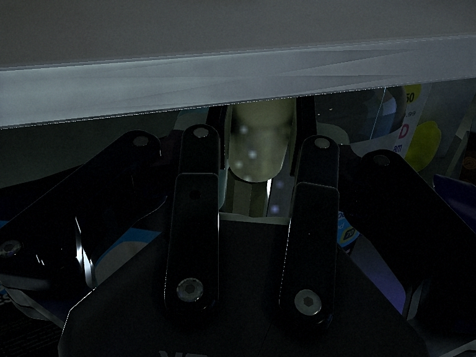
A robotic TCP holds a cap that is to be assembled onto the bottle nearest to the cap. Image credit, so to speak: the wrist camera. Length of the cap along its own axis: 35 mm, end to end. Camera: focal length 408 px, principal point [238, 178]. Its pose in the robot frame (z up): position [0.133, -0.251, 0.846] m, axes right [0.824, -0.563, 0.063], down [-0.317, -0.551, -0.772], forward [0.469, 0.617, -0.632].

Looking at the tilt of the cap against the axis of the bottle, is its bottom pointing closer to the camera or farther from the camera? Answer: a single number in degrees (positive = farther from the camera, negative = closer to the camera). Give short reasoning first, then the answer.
If it were straight, the cap would be seen about 53° from end-on
It's seen about 40° from end-on
Its top leans 53 - 40 = 13° closer to the camera, so its bottom points farther from the camera
Final answer: 13
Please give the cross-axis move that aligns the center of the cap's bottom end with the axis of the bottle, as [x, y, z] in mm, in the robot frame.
[-1.3, 1.5, 0.0]
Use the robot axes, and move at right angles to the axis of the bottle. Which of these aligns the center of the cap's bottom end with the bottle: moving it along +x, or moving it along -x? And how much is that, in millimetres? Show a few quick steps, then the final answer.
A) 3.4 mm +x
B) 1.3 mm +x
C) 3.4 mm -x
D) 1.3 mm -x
Move right ≈ -2.0 mm, along [0.77, -0.64, 0.00]
Move farther from the camera ≈ 0.3 mm, along [0.64, 0.77, 0.00]
x: -2.0 × 0.77 + 0.3 × 0.64 = -1.3 mm
Final answer: D
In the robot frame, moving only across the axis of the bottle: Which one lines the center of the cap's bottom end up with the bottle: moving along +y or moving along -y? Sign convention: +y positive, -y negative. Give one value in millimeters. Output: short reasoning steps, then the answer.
Move right ≈ -2.0 mm, along [0.77, -0.64, 0.00]
Move farther from the camera ≈ 0.3 mm, along [0.64, 0.77, 0.00]
y: -2.0 × -0.64 + 0.3 × 0.77 = 1.5 mm
Final answer: 1.5
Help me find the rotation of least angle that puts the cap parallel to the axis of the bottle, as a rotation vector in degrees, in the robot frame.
[-11, 9, 0]
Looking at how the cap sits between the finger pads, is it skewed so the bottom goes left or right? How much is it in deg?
1° left
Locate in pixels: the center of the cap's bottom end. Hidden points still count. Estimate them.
[255, 161]
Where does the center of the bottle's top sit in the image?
[250, 170]
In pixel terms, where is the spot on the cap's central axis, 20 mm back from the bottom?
[259, 131]
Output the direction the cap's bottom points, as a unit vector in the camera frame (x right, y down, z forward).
[-0.04, 0.60, 0.80]
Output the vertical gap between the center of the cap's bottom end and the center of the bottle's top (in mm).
5.4
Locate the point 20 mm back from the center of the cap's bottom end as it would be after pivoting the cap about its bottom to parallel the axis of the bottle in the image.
[259, 123]
